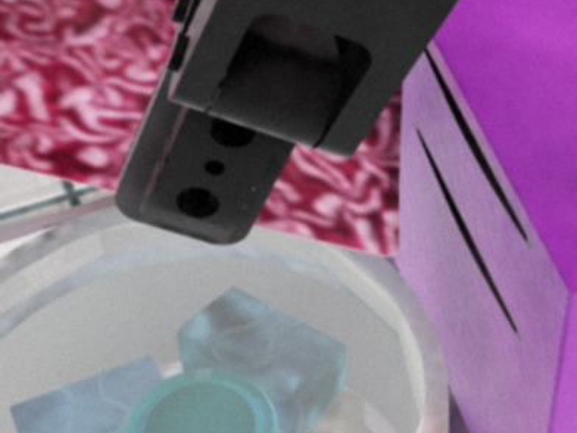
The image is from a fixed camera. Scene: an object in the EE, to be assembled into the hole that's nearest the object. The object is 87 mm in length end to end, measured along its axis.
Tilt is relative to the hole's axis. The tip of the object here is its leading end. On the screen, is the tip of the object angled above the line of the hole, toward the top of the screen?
No
